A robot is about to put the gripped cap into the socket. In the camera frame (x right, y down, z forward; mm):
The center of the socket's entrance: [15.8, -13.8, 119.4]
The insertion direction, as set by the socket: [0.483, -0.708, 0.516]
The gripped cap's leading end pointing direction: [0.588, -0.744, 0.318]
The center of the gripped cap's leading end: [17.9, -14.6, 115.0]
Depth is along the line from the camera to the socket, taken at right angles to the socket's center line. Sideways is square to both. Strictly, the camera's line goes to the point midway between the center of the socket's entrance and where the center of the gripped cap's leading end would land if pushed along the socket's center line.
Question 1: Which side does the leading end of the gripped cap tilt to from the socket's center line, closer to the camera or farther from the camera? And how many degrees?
12° closer
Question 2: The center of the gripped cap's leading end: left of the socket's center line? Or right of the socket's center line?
right
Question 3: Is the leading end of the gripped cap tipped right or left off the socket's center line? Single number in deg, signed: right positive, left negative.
+5
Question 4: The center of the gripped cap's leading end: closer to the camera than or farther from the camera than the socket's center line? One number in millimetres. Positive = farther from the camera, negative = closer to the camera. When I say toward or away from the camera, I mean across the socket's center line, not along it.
-4.6
